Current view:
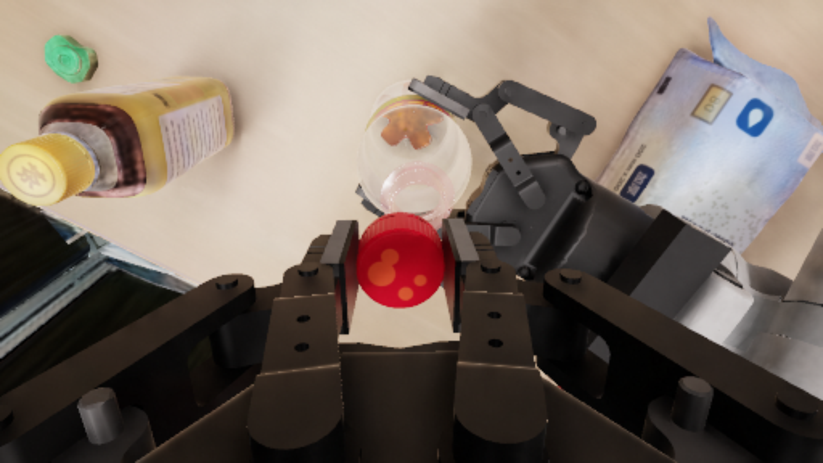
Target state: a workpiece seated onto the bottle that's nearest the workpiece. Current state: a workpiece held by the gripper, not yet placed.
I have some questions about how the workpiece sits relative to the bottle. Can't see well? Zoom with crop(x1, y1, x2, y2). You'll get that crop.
crop(320, 150, 500, 330)
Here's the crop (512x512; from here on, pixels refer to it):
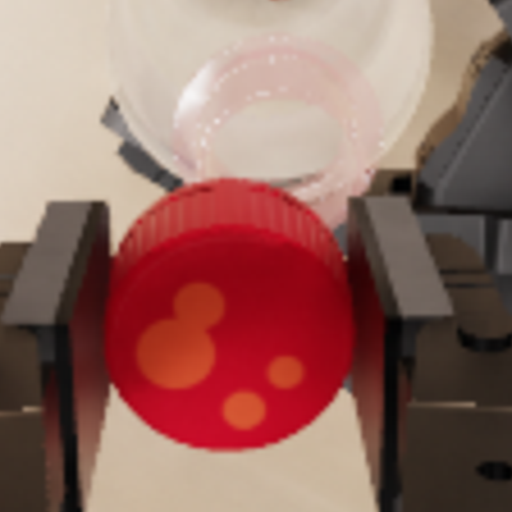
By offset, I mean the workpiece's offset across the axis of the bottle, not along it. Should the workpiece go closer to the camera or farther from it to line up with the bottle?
Closer
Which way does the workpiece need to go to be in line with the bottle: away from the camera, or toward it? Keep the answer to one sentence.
It needs to go toward the camera.
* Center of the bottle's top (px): x=281, y=171
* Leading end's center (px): x=228, y=289
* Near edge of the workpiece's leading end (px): x=216, y=177
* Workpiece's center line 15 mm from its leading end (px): x=230, y=344
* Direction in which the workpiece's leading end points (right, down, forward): [-0.04, -0.37, 0.93]
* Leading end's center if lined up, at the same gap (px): x=295, y=262
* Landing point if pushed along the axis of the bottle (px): x=225, y=194
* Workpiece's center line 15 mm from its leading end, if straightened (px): x=230, y=345
